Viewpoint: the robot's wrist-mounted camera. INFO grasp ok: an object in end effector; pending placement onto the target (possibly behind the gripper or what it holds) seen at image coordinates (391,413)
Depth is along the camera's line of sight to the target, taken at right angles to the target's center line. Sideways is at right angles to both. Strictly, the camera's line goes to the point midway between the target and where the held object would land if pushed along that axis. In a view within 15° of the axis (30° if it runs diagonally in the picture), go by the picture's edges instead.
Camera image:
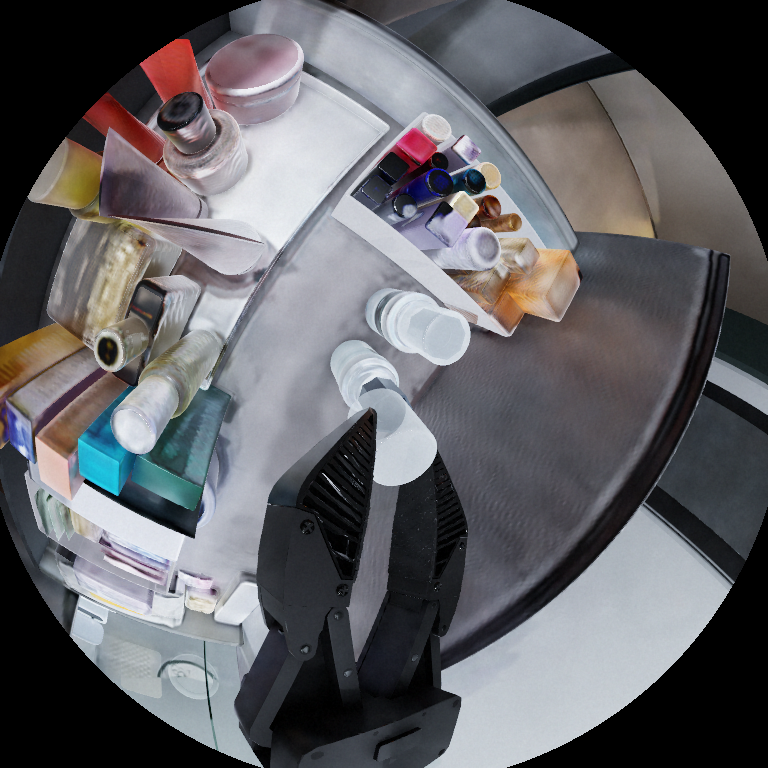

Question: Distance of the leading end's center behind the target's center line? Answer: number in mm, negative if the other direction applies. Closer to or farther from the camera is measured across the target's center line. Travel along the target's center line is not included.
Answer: -11

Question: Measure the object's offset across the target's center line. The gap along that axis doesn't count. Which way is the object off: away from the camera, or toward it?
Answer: toward

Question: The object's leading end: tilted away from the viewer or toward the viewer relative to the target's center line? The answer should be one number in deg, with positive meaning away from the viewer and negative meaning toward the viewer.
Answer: -2

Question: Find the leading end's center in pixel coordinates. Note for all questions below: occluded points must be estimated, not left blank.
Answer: x=377, y=416

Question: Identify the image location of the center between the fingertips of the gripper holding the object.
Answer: x=395, y=422

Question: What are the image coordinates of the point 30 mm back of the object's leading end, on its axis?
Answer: x=399, y=451

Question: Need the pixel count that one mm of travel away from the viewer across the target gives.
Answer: 1.4

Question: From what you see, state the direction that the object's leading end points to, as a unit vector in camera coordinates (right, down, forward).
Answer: [-0.33, -0.43, 0.84]

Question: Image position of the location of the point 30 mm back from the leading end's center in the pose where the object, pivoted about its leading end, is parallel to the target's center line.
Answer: x=399, y=449

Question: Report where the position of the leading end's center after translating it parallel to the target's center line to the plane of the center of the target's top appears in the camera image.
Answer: x=372, y=407

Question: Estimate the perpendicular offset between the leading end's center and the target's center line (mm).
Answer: 13 mm

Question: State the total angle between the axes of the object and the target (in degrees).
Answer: 3°
